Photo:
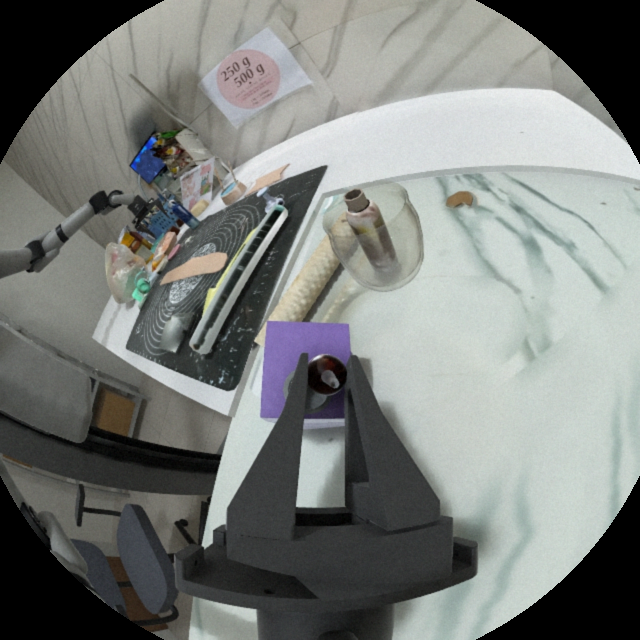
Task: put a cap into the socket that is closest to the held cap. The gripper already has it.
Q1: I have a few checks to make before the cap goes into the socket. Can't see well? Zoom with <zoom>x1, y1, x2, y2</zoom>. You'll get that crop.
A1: <zoom>260, 290, 410, 440</zoom>
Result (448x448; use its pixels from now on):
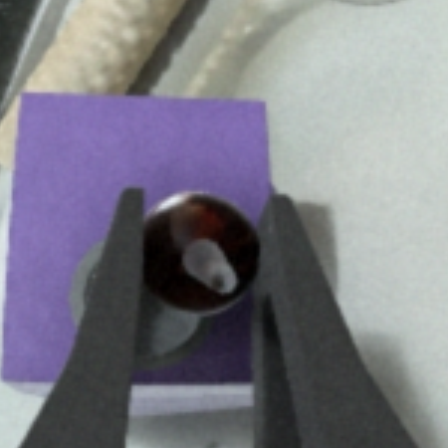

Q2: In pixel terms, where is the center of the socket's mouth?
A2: (143, 297)

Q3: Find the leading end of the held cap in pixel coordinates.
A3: (191, 246)

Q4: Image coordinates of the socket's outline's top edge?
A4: (144, 240)

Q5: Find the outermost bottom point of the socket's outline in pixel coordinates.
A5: (143, 356)

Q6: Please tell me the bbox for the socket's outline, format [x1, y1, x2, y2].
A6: [83, 240, 203, 356]

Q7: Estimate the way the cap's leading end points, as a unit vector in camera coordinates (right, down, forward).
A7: [-0.08, 0.11, 0.99]

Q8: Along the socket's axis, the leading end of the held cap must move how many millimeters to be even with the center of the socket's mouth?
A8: Hard to tell from nearly end-on: roughly 0 to 15 mm. A look from the side would help.

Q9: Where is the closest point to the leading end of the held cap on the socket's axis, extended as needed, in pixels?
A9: (145, 291)

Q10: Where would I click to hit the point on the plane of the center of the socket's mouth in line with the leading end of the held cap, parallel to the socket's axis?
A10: (187, 254)

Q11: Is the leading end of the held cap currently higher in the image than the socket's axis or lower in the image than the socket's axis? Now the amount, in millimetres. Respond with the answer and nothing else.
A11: 9 mm higher

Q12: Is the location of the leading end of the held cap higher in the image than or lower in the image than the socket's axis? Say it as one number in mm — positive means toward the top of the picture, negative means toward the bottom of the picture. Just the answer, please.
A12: 9

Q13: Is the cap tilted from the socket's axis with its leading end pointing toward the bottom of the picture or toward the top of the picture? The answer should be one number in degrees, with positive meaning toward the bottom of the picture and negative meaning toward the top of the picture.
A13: -21

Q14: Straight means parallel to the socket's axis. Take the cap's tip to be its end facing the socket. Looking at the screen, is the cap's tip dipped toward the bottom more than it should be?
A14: No

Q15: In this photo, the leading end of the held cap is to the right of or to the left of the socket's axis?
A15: right

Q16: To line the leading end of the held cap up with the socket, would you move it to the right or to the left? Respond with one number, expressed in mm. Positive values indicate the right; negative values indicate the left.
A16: -8
